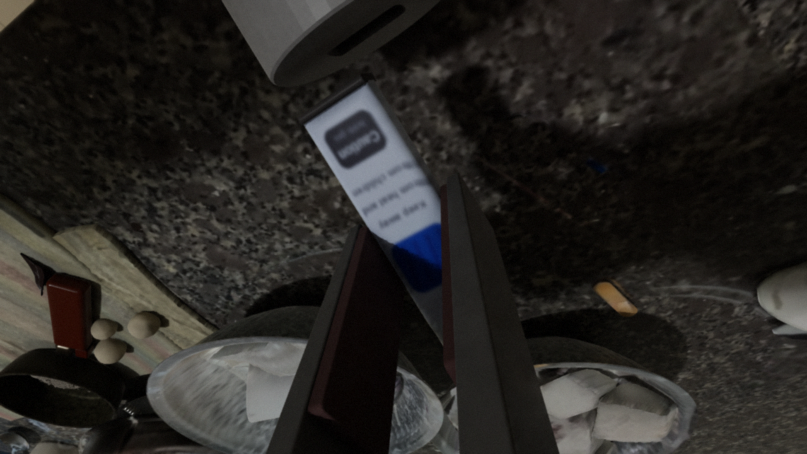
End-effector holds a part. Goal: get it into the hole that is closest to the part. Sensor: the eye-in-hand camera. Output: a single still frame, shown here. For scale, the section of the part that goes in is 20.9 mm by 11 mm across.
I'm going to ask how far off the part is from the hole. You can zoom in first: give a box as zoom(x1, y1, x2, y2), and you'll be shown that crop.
zoom(90, 0, 520, 430)
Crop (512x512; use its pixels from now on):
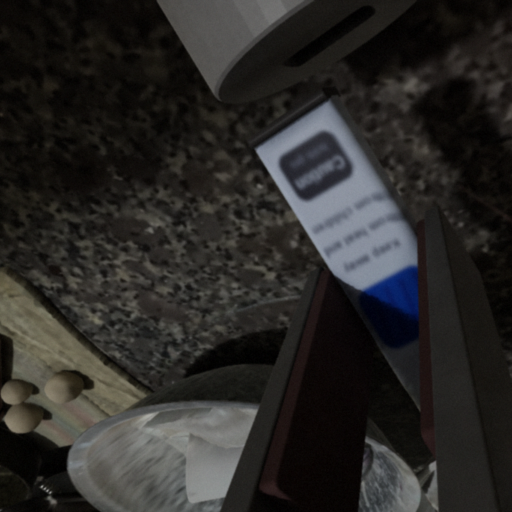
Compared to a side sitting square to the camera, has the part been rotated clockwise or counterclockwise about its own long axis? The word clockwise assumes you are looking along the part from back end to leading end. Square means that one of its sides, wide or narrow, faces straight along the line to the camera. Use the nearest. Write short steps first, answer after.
Across its leading end, its midline runs from (255, 136) to (329, 86)
Square to the camera, that would run from (250, 137) to (331, 88)
So it's rolled about 20° counterclockwise
Answer: Counterclockwise
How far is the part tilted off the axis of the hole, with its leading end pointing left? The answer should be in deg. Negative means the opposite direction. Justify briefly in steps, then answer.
Leading end at (291, 112)
50 mm back along its center line: (406, 308)
If it were straight, that would be at (404, 310)
The difference has a component of 2.9 px right
At about 4.27 px/mm, that's 2.9 / 4.27 = 0.7 mm
Its back end leans asin(0.7 / 50) = 1° that way, so its leading end points left
Answer: 1
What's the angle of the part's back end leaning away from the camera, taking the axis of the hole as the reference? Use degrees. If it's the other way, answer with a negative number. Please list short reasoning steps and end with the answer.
If it were straight, the part would be seen about 82° from end-on
It's seen about 83° from end-on
Its back end leans 83 - 82 = 1° farther from the camera, so its leading end points closer to the camera
Answer: 1
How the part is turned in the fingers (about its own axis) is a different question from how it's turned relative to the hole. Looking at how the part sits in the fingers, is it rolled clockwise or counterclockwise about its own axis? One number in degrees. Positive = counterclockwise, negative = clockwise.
1
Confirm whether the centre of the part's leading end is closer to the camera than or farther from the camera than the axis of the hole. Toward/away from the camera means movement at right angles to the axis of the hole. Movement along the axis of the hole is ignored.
Closer
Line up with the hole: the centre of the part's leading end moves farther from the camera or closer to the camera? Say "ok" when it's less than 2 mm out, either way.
Farther
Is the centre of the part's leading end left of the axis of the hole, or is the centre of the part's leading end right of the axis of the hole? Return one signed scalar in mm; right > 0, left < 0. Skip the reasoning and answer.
-14.6
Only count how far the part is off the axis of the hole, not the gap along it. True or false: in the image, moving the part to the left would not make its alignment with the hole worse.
False
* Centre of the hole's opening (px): (329, 38)
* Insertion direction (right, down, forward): [-0.49, -0.84, -0.23]
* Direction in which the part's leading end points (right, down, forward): [-0.50, -0.83, -0.24]
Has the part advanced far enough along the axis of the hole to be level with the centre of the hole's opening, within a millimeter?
No
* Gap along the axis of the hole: 9.7 mm
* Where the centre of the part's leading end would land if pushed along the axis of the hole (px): (265, 68)
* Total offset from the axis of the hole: 15.8 mm
